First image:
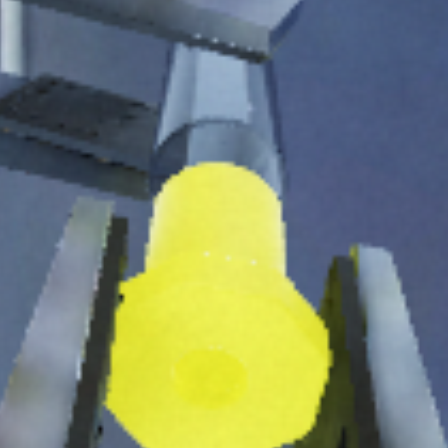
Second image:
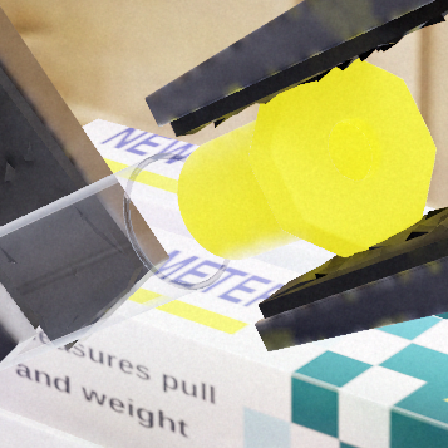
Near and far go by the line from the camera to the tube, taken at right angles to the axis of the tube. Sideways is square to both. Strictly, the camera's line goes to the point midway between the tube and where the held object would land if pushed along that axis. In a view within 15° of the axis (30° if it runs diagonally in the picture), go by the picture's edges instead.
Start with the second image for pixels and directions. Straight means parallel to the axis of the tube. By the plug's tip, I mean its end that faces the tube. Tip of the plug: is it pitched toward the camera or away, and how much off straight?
Away, 9°

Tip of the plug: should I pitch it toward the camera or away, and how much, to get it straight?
Toward, 9°

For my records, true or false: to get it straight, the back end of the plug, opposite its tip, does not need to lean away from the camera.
False
